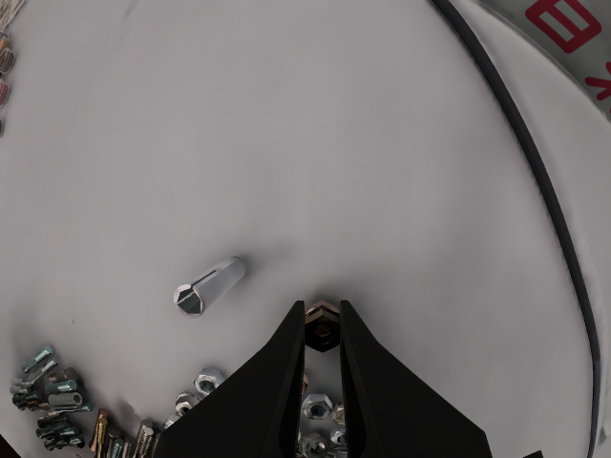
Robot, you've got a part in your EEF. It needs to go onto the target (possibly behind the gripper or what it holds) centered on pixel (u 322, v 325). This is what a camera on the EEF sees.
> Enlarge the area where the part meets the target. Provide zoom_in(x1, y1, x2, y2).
zoom_in(270, 280, 370, 380)
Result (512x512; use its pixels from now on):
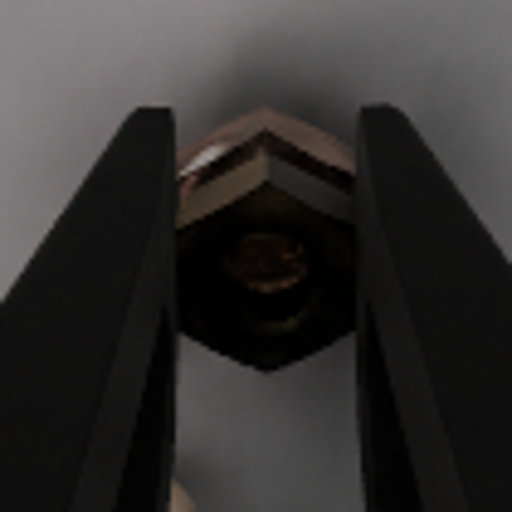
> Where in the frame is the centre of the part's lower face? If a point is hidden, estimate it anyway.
(266, 246)
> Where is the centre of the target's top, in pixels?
(266, 234)
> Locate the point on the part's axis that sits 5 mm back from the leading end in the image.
(266, 272)
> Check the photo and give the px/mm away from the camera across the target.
10.8
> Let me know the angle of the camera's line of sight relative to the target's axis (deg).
25 degrees
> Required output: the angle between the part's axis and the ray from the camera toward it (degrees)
25 degrees
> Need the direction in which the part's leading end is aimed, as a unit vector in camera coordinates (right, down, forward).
[0.05, -0.08, 1.00]
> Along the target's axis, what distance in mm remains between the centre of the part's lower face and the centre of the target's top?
1.3 mm
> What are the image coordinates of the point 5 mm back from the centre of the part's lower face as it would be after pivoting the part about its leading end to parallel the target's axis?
(267, 272)
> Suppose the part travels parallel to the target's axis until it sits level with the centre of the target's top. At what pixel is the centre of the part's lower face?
(266, 239)
